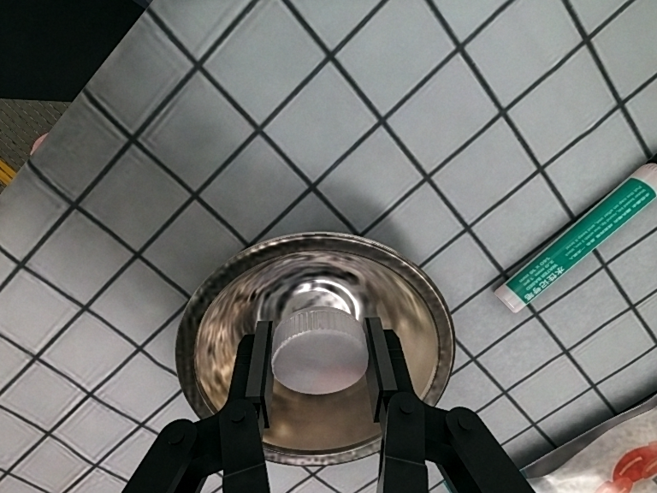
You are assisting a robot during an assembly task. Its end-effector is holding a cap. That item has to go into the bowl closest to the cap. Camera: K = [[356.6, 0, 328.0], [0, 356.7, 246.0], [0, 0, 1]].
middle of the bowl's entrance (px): (320, 364)
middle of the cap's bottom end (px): (318, 339)
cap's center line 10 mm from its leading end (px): (319, 357)
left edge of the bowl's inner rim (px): (192, 372)
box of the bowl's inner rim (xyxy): [191, 247, 443, 455]
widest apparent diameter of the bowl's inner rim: 252 px
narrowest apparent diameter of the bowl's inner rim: 208 px
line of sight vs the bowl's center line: 39°
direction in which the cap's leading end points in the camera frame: [-0.06, -0.56, 0.83]
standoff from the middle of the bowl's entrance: 0.006 m
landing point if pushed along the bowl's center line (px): (318, 332)
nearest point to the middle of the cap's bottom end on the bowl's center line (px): (320, 371)
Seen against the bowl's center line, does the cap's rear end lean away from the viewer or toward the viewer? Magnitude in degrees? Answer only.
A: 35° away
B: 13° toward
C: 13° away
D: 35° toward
C
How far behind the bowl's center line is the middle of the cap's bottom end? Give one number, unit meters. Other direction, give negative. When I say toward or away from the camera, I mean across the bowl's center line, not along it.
-0.018
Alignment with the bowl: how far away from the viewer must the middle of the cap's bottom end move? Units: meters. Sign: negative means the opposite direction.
0.018
